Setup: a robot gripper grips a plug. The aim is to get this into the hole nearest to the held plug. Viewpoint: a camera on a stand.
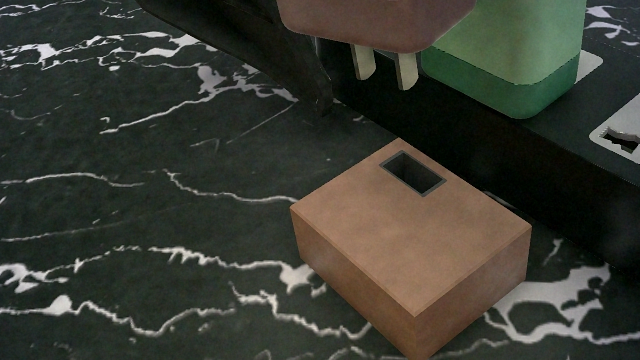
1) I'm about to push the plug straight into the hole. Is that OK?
Not yet. Swing the plug's rear end 5 degrees right and 6 degrees toward the camera, pivoting on its lower end. Twist it 12 degrees clockwise, as seen from its rear end. Shift the plug 5.0 mm right and 4.9 mm away from the camera. Then push it straight in.
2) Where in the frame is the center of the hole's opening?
(412, 172)
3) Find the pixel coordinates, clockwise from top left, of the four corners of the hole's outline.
(382, 166), (403, 152), (443, 179), (421, 194)
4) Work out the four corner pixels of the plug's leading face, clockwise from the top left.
(356, 82), (372, 70), (419, 80), (404, 93)
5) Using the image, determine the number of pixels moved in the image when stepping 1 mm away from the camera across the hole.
2.5
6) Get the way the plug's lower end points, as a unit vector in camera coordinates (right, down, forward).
[0.20, 0.78, 0.59]
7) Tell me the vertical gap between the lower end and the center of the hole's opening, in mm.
35.1 mm
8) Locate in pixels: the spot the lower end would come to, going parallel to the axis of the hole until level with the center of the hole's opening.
(394, 185)
